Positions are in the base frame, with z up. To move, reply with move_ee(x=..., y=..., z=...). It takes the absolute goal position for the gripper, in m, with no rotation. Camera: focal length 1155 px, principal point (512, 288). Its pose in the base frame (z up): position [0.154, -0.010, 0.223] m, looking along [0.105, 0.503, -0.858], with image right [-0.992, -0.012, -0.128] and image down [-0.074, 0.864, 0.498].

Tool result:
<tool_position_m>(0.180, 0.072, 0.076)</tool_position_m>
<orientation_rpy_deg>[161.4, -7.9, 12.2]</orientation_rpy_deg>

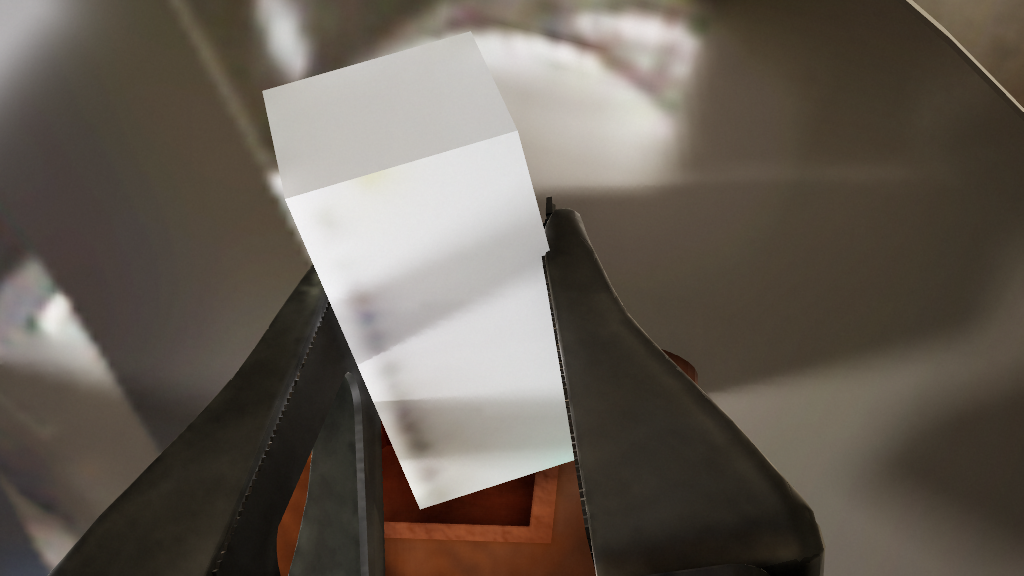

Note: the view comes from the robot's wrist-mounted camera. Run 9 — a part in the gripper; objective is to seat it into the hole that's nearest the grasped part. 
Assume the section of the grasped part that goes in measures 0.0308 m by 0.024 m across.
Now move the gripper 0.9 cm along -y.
move_ee(x=0.180, y=0.063, z=0.076)
